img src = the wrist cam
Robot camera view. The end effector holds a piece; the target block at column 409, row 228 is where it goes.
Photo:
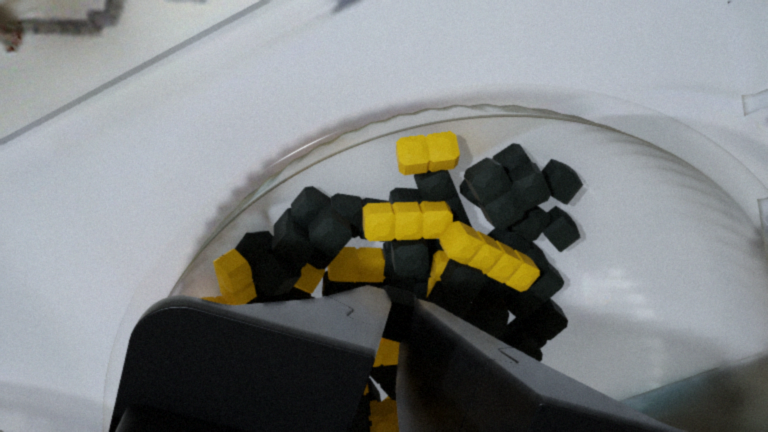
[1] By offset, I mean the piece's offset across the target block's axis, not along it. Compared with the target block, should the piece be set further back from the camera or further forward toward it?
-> Further back
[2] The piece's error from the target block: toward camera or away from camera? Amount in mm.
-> Toward camera, 2 mm.
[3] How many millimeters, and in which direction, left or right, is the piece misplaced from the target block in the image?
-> 8 mm, left
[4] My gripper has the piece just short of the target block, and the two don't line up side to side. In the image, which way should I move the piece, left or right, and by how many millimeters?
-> Right, 8 mm
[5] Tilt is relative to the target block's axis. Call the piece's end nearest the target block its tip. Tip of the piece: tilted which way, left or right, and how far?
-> 6° to the right
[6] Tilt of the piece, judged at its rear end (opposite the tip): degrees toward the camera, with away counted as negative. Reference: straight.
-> 7°
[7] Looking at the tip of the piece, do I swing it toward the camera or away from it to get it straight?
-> Toward
